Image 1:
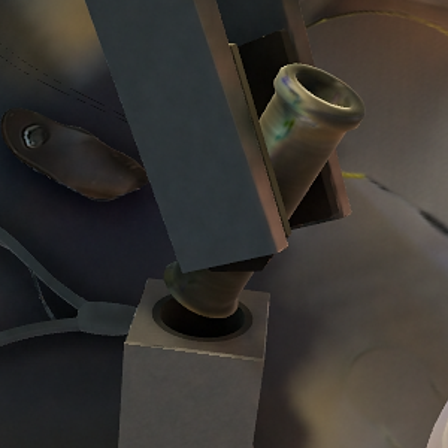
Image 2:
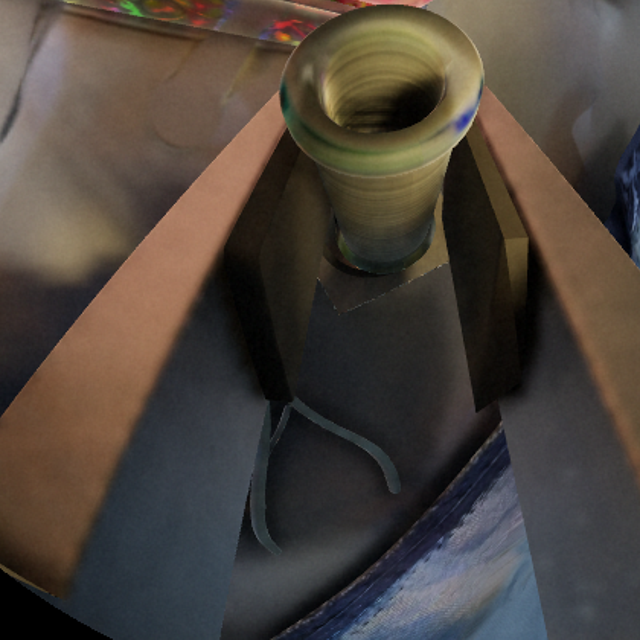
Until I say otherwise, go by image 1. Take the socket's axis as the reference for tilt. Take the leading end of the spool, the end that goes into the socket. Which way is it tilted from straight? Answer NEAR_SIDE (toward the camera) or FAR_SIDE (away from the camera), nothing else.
FAR_SIDE
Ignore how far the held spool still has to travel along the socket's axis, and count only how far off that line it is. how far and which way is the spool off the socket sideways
0.9 mm left
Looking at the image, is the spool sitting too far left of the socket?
Yes
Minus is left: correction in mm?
0.9 mm
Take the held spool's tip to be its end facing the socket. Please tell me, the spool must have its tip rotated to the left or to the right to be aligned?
To the right.
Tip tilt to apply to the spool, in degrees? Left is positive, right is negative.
-20°
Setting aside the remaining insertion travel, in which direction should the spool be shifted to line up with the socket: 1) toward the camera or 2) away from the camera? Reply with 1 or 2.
2
